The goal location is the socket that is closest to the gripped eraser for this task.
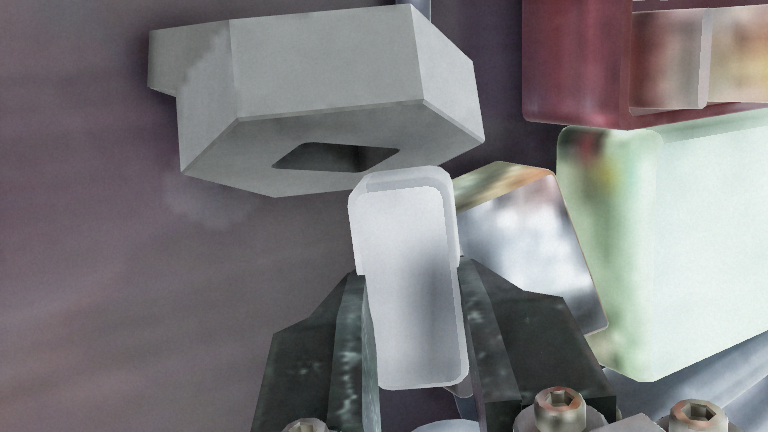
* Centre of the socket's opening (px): (335, 158)
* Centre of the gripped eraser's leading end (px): (399, 173)
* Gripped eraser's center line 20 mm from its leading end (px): (411, 273)
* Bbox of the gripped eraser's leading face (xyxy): [349, 162, 445, 185]
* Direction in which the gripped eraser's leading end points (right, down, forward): [-0.13, -0.96, -0.24]
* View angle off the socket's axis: 73 deg
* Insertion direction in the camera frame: [-0.12, -0.97, 0.20]
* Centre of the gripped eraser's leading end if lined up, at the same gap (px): (340, 200)
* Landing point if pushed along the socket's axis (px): (393, 127)
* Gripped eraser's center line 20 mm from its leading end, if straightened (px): (413, 279)

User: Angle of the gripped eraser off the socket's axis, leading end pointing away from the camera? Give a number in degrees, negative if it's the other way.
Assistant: -26

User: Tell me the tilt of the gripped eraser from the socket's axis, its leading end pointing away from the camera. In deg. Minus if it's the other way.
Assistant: -26

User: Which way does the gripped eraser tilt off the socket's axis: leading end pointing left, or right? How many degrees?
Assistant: 1 deg left

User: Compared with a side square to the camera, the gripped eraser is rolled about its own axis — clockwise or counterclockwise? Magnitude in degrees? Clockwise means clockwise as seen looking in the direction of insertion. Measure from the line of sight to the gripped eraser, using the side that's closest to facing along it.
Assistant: 7 deg counterclockwise

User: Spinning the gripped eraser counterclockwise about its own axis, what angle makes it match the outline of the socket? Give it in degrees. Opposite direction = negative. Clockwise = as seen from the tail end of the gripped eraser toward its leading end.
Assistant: -43

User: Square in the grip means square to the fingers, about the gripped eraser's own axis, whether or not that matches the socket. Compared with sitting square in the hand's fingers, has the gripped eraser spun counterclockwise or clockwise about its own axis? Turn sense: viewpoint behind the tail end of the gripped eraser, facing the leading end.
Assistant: Counterclockwise

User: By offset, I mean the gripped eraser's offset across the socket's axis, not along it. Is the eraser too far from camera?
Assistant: No
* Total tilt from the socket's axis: 26 deg
